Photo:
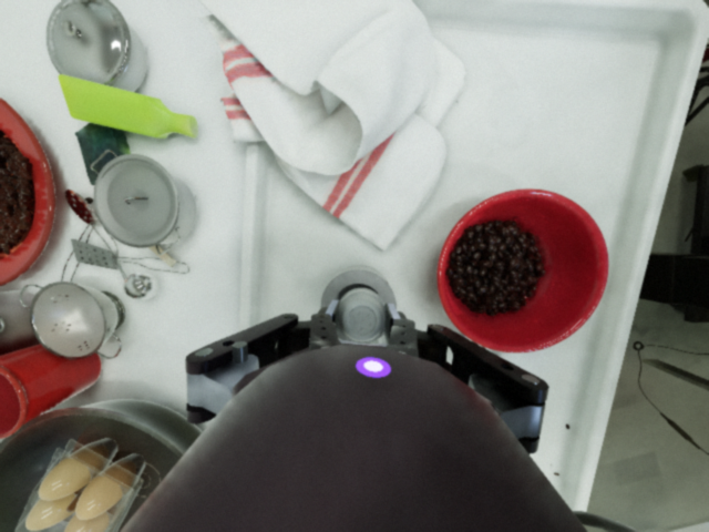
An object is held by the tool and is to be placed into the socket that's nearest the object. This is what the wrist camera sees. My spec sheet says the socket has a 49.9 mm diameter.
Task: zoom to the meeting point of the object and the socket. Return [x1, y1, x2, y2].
[290, 260, 450, 420]
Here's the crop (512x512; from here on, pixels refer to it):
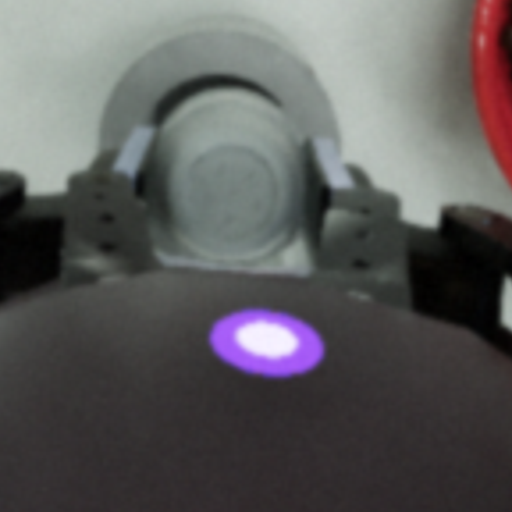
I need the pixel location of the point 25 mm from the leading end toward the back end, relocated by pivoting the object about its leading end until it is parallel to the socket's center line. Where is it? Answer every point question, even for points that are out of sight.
(226, 193)
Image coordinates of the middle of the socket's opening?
(218, 151)
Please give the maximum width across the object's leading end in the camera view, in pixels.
157
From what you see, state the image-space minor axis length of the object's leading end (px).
153
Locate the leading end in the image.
(228, 165)
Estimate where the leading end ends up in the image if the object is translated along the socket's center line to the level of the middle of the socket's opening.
(229, 154)
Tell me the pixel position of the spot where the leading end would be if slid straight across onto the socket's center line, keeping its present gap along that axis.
(217, 162)
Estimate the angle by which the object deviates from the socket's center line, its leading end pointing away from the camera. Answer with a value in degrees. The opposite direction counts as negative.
13
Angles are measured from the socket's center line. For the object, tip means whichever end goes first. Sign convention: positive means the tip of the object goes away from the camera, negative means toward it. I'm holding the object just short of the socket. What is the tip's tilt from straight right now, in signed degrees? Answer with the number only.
13
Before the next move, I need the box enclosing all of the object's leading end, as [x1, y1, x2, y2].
[151, 87, 305, 244]
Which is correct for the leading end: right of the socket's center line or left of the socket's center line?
right
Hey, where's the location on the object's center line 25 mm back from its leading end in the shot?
(229, 172)
